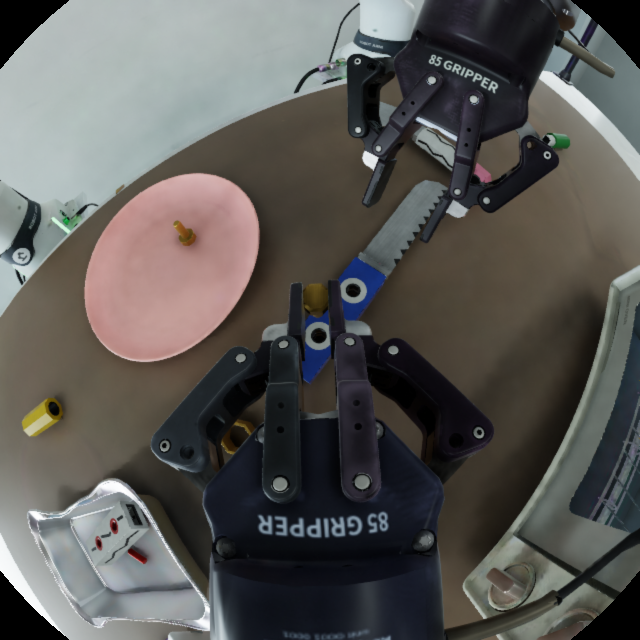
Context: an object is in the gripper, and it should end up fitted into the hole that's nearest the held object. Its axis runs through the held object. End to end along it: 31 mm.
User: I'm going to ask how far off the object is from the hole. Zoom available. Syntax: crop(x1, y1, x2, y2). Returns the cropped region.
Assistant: crop(280, 260, 380, 360)
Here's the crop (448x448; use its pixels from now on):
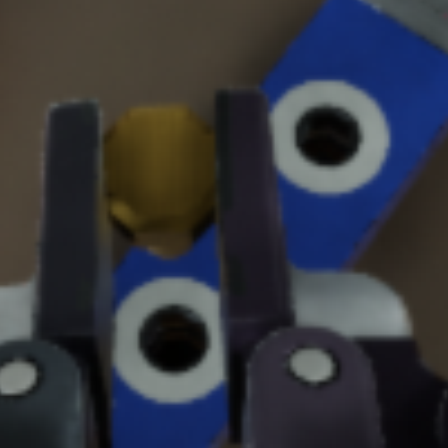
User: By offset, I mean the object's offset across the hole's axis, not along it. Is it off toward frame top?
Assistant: Yes
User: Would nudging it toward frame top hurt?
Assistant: Yes
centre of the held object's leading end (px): (170, 235)
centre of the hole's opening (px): (173, 339)
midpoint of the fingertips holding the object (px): (159, 152)
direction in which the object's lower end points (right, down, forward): [0.04, 0.25, 0.97]
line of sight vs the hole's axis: 12 degrees
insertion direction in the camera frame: [0.03, 0.26, 0.96]
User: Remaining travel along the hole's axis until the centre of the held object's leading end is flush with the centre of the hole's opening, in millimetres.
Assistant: Hard to tell from nearly end-on: roughly 15 to 37 mm. A look from the side would settle it.
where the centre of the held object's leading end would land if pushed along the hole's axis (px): (176, 286)
